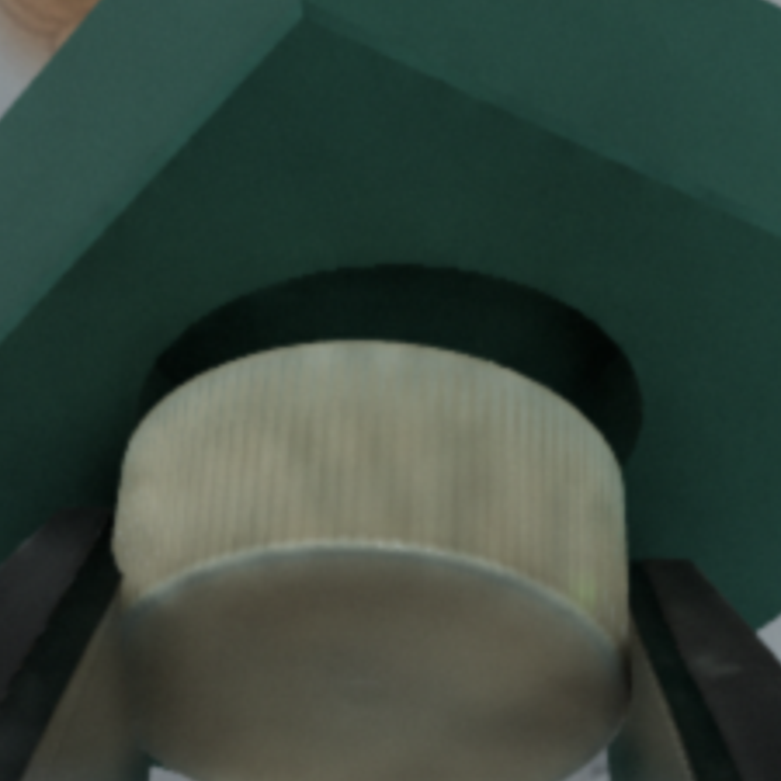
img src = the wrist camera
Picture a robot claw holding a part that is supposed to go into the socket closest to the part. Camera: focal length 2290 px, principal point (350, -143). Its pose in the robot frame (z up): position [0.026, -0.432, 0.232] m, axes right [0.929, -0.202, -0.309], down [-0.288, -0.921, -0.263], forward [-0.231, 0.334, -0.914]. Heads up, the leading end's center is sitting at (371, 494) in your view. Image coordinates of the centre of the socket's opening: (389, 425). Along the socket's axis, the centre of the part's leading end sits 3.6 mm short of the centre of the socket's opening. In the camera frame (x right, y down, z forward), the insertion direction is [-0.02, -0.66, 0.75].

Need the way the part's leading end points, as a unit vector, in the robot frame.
[0.05, 0.84, -0.54]
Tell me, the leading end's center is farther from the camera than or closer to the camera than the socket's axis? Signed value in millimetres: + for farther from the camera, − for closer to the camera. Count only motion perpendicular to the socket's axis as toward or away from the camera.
1.8
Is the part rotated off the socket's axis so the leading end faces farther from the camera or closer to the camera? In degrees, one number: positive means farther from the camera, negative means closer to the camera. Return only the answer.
1
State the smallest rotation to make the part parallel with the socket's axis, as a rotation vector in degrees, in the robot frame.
[2, 2, 3]
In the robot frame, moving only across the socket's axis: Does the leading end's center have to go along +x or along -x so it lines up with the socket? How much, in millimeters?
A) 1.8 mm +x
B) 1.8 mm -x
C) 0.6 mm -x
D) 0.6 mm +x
A
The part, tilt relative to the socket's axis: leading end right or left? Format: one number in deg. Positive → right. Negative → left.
4
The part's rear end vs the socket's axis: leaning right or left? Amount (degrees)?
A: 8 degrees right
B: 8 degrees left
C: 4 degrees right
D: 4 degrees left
D
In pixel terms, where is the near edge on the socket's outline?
(385, 264)
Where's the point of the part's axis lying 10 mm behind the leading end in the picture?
(365, 644)
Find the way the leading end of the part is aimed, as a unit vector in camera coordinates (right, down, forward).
[0.05, -0.65, 0.76]
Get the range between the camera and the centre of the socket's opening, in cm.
14.5 cm
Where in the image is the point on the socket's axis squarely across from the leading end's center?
(391, 476)
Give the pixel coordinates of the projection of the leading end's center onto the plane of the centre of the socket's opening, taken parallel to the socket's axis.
(370, 443)
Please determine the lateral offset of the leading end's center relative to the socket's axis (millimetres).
2.2
